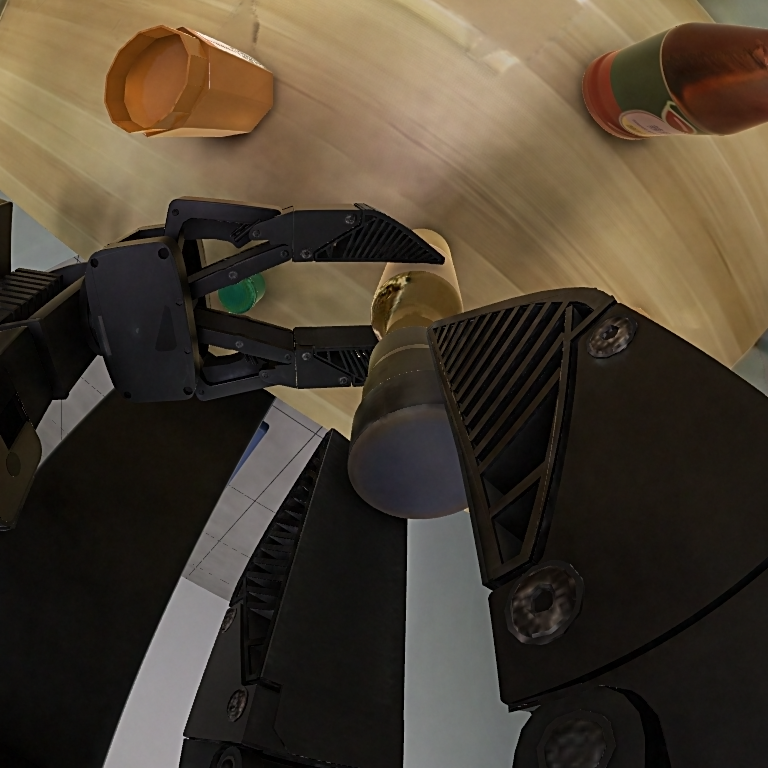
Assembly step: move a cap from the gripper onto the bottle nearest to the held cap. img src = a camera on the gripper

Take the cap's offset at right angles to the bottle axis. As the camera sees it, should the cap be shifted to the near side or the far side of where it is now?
the far side

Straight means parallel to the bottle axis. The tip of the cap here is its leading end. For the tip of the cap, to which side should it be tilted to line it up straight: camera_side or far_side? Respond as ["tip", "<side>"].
["tip", "camera_side"]

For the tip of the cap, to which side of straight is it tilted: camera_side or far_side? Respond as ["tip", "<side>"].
["tip", "far_side"]

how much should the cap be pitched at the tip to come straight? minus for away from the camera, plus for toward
+3°

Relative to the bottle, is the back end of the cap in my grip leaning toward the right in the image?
Yes
